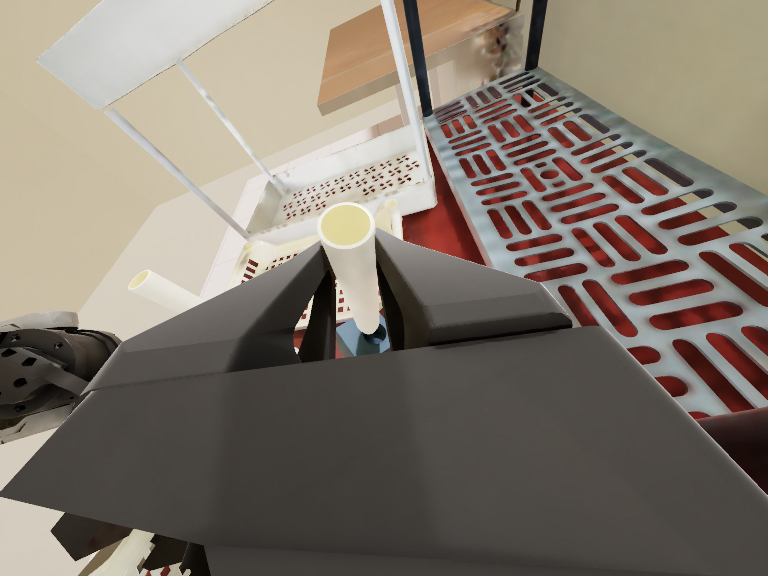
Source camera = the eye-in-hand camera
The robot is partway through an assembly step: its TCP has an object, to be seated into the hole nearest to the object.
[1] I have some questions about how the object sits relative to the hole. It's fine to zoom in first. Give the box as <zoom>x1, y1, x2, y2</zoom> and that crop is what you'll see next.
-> <zoom>290, 260, 410, 380</zoom>
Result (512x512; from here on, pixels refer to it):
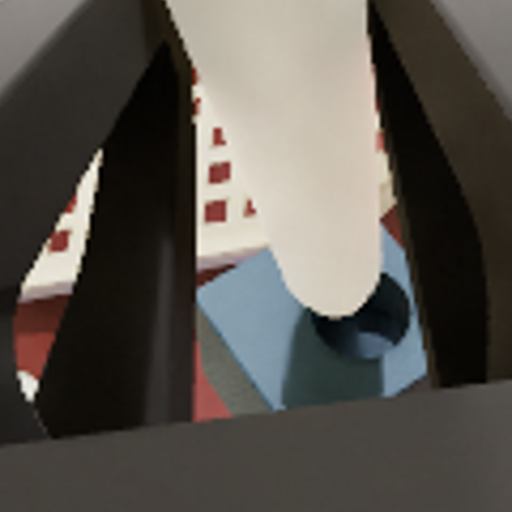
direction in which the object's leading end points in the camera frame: [0.00, 0.39, 0.92]
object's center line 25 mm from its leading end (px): (328, 248)
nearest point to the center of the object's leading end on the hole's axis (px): (362, 302)
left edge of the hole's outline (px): (310, 307)
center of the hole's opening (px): (361, 311)
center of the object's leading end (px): (336, 281)
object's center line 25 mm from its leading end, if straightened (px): (340, 217)
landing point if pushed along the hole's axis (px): (335, 290)

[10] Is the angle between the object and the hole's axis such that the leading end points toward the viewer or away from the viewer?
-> away

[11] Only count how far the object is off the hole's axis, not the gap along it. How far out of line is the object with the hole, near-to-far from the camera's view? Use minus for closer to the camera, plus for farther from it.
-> +4 mm

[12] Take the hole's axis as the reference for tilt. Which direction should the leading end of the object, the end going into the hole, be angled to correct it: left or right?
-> left
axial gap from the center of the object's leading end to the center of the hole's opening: 4 mm
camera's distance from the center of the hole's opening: 21.9 cm
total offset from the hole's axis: 7 mm
